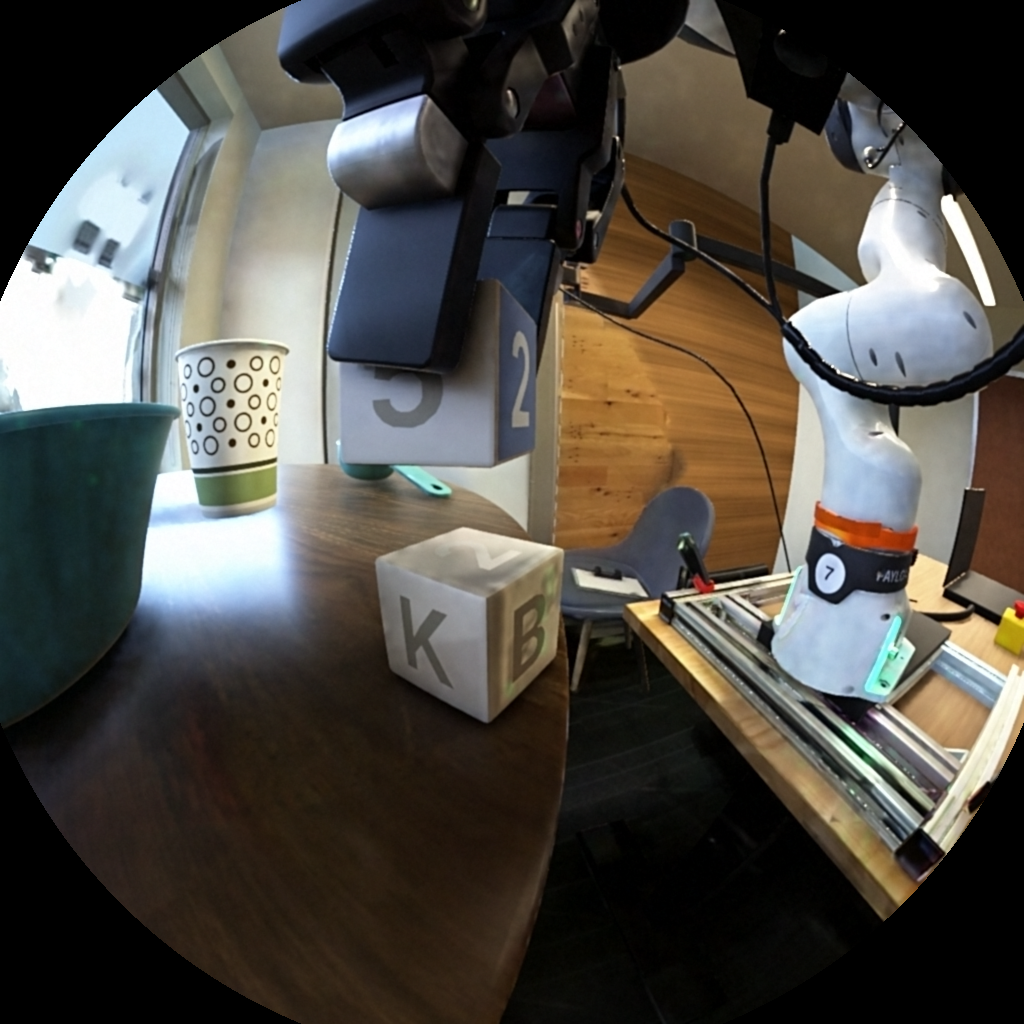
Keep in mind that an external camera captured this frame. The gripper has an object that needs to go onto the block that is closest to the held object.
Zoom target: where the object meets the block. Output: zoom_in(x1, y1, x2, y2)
zoom_in(170, 260, 600, 690)
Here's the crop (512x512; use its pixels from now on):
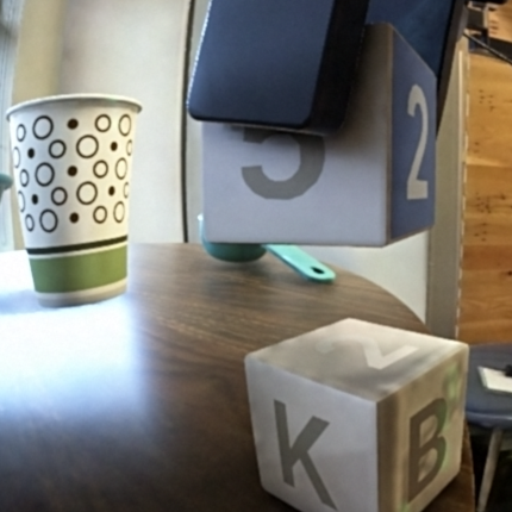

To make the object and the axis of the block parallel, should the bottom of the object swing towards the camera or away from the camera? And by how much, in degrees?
away, 0.4°

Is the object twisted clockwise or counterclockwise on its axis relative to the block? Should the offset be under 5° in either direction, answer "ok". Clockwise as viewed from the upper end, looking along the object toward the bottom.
counterclockwise

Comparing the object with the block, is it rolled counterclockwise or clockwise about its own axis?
counterclockwise

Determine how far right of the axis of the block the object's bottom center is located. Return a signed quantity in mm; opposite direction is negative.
-5

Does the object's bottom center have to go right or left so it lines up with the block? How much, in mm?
right, 5 mm

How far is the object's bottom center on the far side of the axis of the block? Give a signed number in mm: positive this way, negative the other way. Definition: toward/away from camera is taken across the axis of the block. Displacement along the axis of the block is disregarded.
-1

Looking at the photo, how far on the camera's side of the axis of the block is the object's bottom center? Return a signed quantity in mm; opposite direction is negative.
1

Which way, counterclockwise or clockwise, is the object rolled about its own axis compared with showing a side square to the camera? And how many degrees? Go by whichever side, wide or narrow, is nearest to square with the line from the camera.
clockwise, 24.8°

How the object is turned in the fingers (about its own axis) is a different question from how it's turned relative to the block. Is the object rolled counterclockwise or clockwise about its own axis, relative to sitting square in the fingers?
counterclockwise

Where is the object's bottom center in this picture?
(328, 235)

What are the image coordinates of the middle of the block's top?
(359, 348)

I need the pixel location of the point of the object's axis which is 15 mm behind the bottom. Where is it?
(328, 143)

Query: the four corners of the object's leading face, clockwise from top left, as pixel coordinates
(200, 244), (293, 226), (436, 229), (388, 249)

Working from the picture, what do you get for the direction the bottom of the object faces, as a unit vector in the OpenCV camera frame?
[-0.01, 0.97, 0.24]

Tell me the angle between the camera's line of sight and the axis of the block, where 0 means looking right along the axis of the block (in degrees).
69.6°

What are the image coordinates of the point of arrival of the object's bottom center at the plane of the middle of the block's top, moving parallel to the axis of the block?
(331, 350)

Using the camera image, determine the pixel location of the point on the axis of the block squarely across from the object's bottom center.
(358, 234)
